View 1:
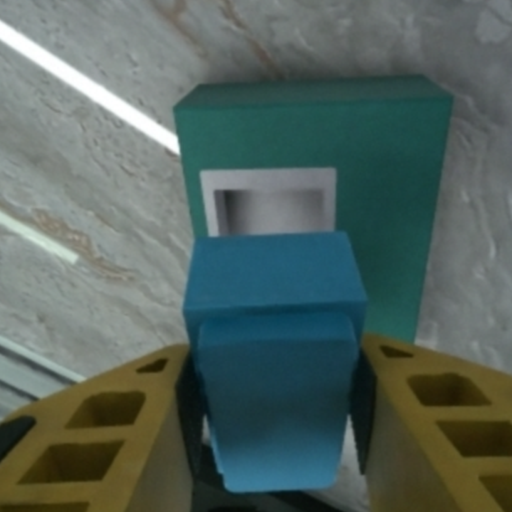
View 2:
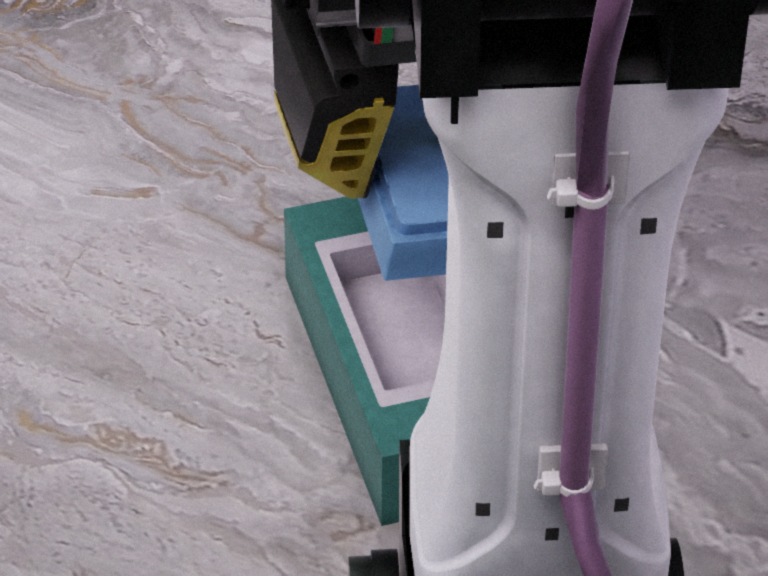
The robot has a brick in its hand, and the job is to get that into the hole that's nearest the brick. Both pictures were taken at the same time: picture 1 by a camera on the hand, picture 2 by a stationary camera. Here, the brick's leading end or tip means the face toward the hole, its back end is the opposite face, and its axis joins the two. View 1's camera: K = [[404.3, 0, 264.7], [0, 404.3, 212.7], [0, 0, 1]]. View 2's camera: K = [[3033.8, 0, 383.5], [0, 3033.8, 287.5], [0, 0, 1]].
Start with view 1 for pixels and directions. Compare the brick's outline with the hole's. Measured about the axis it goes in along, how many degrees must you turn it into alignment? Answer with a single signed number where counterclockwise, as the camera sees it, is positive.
+2 degrees
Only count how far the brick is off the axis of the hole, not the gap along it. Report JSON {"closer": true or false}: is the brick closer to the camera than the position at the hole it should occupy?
{"closer": true}
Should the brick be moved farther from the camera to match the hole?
Yes
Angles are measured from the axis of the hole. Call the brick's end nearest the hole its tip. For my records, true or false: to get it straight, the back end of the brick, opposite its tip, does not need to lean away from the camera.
True
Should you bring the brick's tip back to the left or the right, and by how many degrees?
The right, 7°
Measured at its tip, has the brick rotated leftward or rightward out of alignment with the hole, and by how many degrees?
Leftward, 7°
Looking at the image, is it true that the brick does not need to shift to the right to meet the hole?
Yes
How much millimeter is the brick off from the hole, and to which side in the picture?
1.7 mm to the right
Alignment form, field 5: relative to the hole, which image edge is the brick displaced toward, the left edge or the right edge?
Right edge
